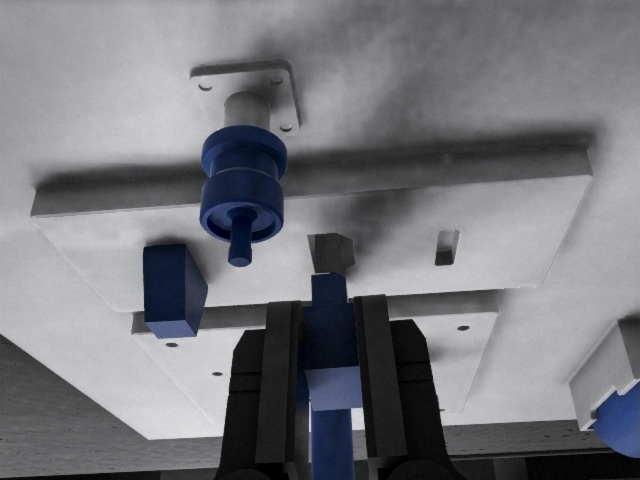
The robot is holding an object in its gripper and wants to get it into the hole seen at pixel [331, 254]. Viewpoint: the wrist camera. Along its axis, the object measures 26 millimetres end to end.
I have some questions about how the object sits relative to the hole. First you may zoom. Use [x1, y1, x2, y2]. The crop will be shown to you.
[160, 170, 450, 460]
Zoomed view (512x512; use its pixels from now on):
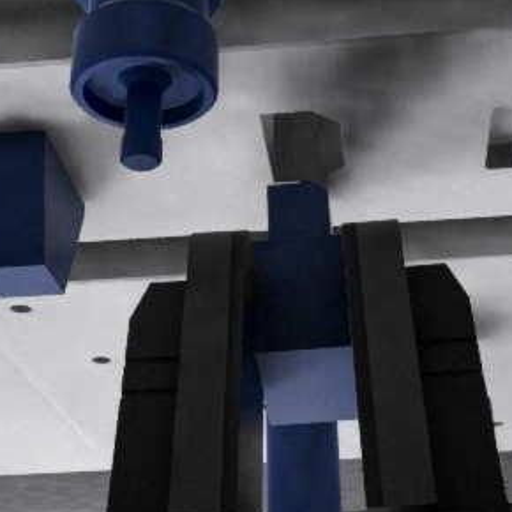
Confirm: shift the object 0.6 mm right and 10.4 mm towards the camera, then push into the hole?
No. Swing the object's back end 8° away from the camera, pivoting on its leading end. Then make that move, and guide it straight in.
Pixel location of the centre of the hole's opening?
(303, 149)
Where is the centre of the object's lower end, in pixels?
(301, 216)
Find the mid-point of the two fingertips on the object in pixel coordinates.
(301, 318)
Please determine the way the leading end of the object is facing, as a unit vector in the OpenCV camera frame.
[-0.03, -0.78, 0.63]
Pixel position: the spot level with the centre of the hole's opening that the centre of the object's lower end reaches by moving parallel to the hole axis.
(300, 185)
